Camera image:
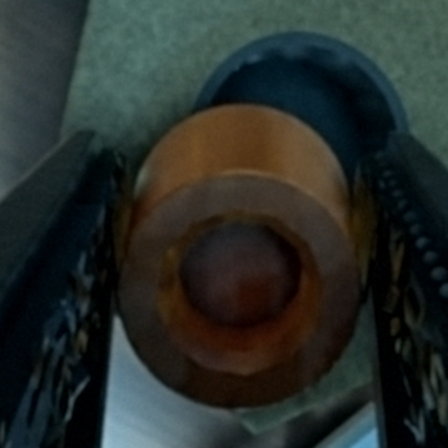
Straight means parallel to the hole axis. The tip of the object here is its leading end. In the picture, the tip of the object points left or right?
right
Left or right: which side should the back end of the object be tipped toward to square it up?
Right
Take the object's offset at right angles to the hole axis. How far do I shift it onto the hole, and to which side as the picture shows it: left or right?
10 mm to the right
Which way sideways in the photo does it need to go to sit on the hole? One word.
right
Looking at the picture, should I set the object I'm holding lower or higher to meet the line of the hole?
higher
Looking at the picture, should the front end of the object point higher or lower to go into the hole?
lower
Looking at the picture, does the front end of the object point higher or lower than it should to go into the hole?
higher
